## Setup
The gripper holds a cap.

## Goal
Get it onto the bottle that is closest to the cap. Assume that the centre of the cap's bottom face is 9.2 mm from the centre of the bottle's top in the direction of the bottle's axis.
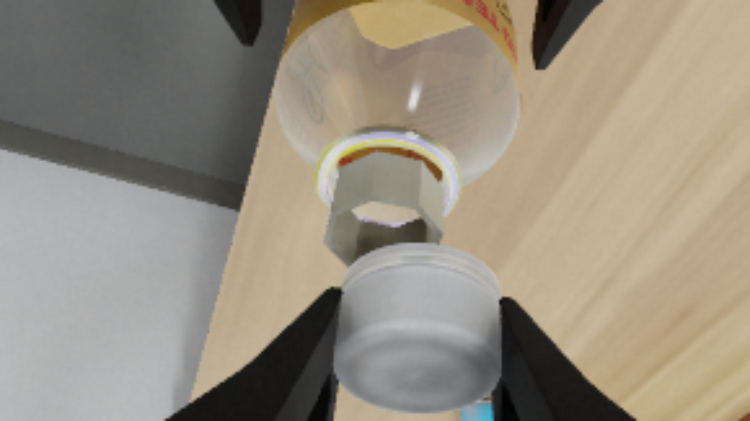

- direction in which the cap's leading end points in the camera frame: [0.03, -0.60, 0.80]

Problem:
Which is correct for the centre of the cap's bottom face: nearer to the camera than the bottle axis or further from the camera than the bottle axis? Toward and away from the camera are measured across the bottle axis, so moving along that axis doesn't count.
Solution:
further
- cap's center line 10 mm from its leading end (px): (418, 343)
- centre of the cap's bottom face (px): (420, 294)
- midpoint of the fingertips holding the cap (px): (419, 318)

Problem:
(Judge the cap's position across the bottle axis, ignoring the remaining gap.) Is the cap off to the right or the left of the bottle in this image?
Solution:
The right

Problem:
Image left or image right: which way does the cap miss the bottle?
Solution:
Image right
